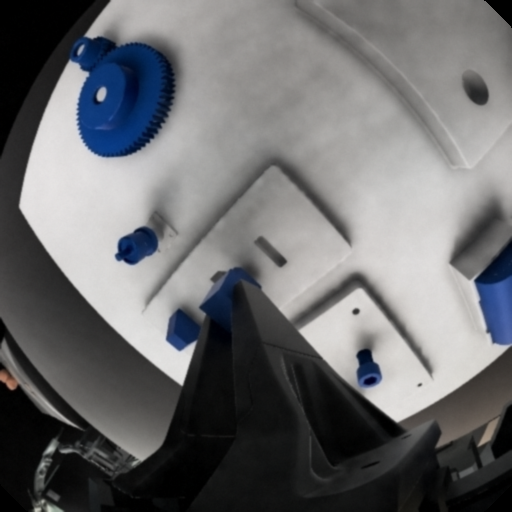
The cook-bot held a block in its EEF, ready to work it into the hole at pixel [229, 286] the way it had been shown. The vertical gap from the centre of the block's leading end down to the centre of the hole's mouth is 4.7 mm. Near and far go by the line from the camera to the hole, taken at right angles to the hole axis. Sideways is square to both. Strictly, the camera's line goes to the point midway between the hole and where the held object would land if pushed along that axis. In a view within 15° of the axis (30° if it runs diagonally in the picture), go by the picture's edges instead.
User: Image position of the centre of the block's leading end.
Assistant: (245, 282)
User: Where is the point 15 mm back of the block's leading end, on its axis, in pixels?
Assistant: (237, 301)
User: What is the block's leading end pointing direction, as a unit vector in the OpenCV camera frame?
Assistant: [0.17, -0.41, 0.90]
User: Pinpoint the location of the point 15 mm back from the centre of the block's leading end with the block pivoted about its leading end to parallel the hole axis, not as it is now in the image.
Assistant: (236, 300)
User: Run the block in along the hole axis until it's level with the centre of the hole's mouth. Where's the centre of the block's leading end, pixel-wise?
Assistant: (247, 277)
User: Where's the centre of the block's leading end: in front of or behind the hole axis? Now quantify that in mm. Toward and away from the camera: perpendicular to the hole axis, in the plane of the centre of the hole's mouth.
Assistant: 8.8 mm in front
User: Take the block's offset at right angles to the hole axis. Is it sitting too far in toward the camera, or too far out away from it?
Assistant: Too far in toward the camera
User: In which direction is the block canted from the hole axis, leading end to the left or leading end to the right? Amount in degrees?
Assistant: 1.5° left
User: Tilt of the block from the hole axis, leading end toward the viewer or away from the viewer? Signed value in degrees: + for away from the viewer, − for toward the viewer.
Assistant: -1.5
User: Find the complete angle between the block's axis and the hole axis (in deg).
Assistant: 2.1
